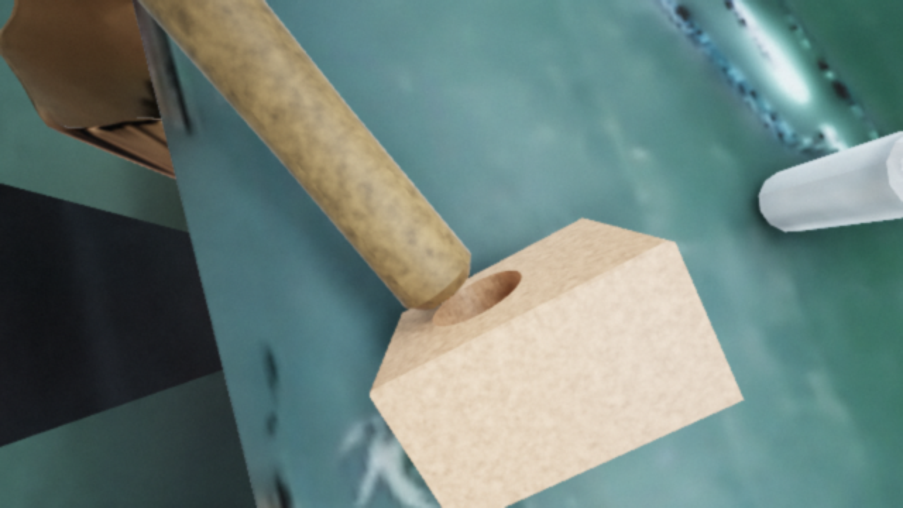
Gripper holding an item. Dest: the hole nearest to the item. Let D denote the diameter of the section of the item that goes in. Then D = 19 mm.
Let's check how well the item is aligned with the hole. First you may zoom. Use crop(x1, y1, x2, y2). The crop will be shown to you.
crop(170, 0, 630, 460)
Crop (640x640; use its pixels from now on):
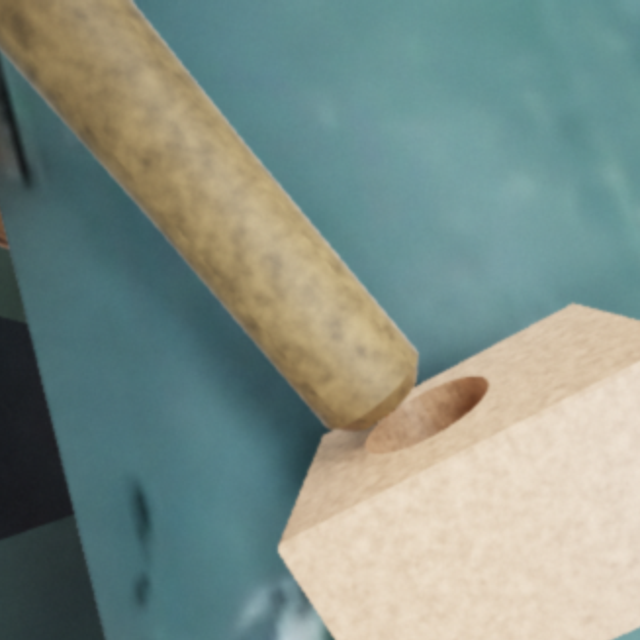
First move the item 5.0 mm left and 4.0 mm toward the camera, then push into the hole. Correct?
No. That move goes the wrong way. Swing the item's tail end 10° right and 4° away from the camera, pivoting on its leading end. Shift the item 5.0 mm right and 4.0 mm toward the camera. Then slide it straight in.
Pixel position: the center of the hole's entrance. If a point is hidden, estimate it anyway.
(425, 412)
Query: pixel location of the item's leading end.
(382, 401)
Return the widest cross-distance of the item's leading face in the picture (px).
101 px
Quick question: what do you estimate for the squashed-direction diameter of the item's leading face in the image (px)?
31 px
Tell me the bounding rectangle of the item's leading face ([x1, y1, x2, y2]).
[344, 367, 423, 437]
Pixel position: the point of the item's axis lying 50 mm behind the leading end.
(160, 139)
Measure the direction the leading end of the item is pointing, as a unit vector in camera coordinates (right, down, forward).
[0.62, 0.75, 0.24]
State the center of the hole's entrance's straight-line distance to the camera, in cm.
7.8 cm
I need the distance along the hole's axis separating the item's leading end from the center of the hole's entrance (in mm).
4.0 mm
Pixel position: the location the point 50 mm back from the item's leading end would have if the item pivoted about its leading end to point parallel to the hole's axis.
(217, 112)
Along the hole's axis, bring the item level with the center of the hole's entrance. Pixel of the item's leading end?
(394, 421)
